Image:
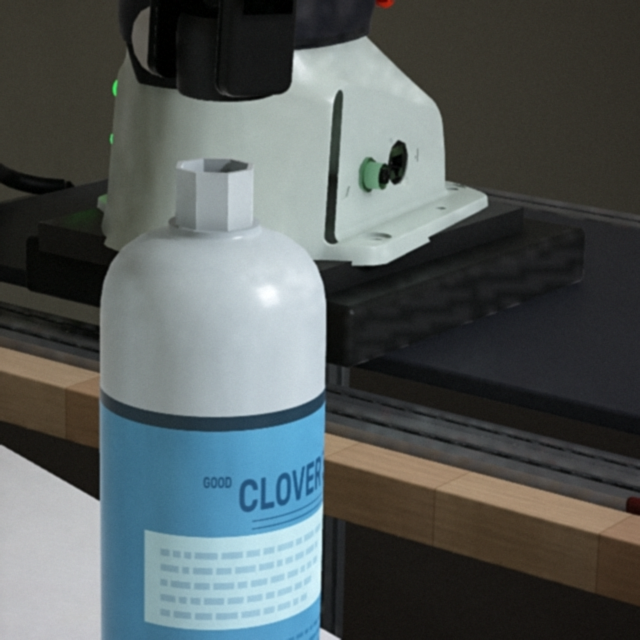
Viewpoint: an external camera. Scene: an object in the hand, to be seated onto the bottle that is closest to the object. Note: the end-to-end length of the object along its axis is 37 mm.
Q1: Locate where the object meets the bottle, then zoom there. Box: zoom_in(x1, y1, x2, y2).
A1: zoom_in(120, 60, 320, 260)
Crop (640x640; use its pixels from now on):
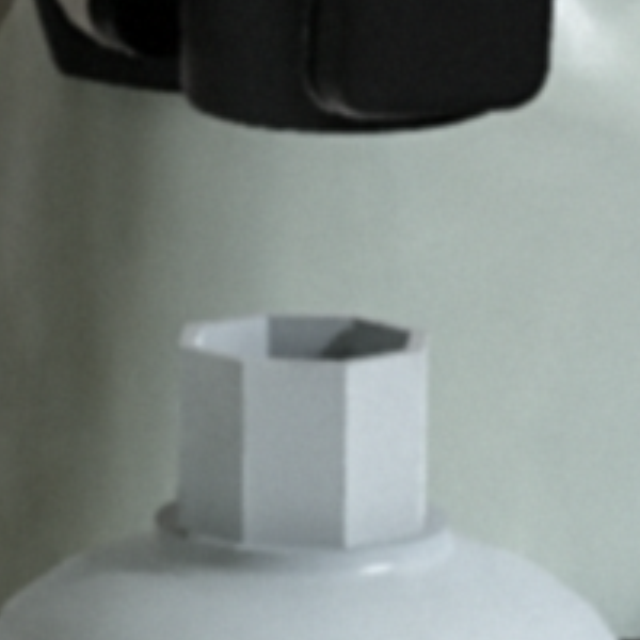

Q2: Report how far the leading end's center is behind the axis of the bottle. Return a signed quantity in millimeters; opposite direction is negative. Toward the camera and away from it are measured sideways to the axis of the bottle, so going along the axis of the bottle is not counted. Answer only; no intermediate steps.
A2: -3.6

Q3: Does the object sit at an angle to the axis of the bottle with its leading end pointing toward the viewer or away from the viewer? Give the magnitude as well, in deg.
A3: 2° away

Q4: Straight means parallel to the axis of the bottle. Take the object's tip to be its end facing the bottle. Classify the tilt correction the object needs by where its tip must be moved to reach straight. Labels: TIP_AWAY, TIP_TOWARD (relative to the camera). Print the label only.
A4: TIP_TOWARD

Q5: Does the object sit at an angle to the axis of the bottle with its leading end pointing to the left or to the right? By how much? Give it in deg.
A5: 1° right

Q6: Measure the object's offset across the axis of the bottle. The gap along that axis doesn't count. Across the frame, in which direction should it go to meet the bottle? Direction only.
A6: left

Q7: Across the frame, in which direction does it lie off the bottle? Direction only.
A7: right

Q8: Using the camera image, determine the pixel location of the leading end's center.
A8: (344, 103)

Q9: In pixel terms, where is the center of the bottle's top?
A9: (303, 337)

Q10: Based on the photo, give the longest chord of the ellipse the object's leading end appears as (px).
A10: 324

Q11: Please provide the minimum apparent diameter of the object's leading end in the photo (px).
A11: 67

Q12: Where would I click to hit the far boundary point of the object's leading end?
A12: (344, 71)

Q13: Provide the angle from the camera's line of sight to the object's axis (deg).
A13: 78

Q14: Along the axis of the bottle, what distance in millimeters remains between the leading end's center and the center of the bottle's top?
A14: 21.1 mm

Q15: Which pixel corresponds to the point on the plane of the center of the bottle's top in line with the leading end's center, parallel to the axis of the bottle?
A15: (341, 347)
